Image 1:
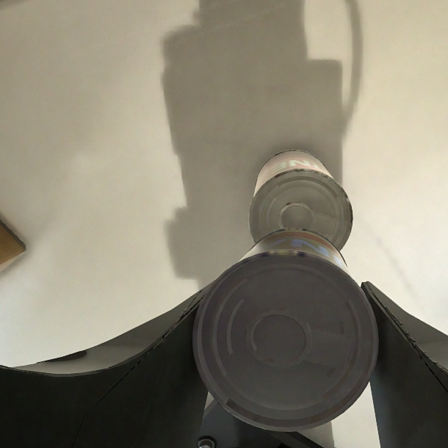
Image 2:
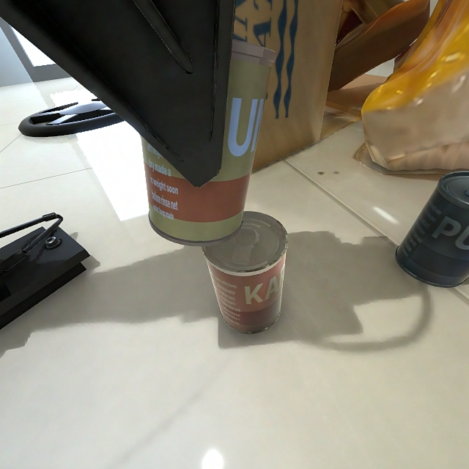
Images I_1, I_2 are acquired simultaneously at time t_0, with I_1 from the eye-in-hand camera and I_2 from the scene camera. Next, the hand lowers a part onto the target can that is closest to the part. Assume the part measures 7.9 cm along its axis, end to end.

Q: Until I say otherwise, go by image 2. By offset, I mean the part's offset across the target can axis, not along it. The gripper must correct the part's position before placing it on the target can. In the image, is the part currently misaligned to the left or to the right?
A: To the left
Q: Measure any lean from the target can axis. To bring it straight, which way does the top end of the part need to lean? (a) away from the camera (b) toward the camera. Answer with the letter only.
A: b
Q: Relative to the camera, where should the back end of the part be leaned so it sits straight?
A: Toward the camera
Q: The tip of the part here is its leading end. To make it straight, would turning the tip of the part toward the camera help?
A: No
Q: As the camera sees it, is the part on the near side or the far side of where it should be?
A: the far side
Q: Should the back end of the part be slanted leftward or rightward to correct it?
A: It should be slanted leftward.
